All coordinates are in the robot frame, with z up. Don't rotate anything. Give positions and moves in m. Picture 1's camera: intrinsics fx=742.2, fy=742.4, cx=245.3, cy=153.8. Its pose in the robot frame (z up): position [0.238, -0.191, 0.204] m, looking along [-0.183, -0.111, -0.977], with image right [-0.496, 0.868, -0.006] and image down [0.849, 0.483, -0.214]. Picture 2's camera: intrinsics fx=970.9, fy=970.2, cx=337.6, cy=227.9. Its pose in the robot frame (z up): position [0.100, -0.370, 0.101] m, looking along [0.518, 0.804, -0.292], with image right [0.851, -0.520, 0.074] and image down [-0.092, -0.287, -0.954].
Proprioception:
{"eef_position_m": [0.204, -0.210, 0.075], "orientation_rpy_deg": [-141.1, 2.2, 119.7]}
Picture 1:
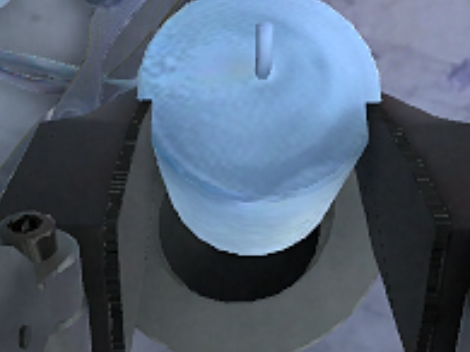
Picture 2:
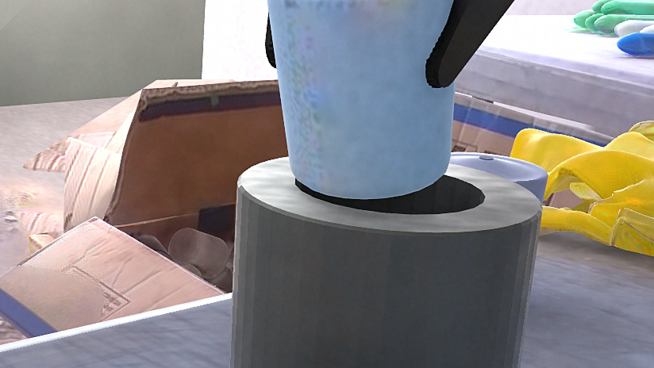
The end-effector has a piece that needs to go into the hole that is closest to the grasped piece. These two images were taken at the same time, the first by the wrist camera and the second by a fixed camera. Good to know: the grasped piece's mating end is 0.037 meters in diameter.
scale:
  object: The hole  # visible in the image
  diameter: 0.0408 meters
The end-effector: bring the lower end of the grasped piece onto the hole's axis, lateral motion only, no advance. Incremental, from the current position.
[0.005, 0.000, 0.000]
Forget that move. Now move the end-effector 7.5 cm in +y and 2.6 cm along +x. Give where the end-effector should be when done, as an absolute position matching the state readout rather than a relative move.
[0.230, -0.135, 0.075]
